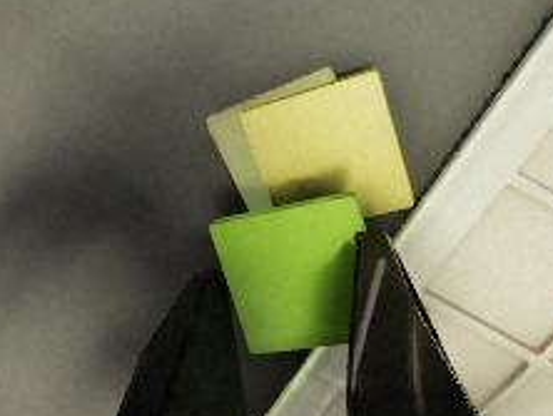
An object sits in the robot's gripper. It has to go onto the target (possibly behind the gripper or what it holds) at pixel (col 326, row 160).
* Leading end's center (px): (301, 274)
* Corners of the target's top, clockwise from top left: (236, 113), (377, 68), (416, 206), (283, 237)
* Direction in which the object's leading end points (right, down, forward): [0.27, -0.31, 0.91]
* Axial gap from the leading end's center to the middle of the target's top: 13.1 mm
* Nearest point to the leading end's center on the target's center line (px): (318, 185)
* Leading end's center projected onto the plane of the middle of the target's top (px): (311, 240)
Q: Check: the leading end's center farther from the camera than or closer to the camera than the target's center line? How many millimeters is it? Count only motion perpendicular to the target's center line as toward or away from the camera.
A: Farther, 17.4 mm
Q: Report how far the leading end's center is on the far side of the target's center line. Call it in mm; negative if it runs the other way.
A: 17.4
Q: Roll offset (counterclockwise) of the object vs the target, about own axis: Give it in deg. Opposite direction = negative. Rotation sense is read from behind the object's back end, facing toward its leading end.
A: -2
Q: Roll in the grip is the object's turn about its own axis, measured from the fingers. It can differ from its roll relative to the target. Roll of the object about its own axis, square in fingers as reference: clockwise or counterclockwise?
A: Clockwise
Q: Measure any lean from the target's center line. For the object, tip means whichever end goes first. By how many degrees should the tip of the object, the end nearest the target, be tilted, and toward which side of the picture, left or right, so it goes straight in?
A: 5° to the left
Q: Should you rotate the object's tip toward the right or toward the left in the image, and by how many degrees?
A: Toward the left, 5°
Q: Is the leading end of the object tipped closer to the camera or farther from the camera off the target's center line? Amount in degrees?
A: Farther, 4°
